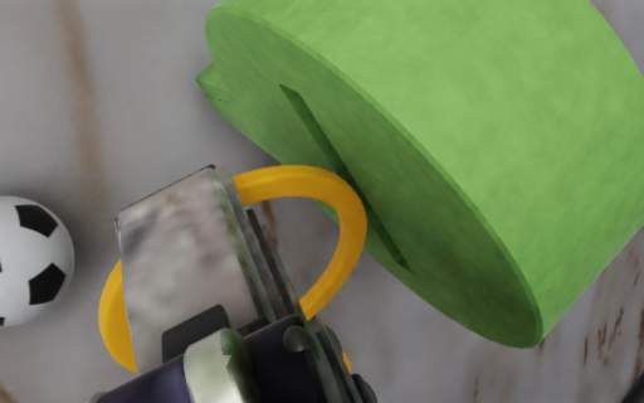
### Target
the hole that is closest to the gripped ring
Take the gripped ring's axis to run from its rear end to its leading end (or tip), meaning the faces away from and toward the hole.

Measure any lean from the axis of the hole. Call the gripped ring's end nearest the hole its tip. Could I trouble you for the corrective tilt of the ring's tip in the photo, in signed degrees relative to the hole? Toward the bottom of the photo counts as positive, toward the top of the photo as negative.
-10°

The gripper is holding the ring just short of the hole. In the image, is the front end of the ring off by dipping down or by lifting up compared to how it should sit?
down

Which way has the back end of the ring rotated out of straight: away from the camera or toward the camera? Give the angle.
Away from the camera, 4°

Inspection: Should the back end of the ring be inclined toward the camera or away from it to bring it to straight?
The back end should be inclined 4° toward the camera.

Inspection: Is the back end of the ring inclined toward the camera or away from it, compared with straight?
The back end is inclined 4° away from the camera.

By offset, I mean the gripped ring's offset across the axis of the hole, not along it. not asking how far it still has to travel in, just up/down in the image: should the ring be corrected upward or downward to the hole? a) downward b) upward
b

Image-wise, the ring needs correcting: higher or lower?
Higher

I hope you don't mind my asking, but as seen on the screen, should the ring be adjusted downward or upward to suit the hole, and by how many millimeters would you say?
Upward, 2.4 mm
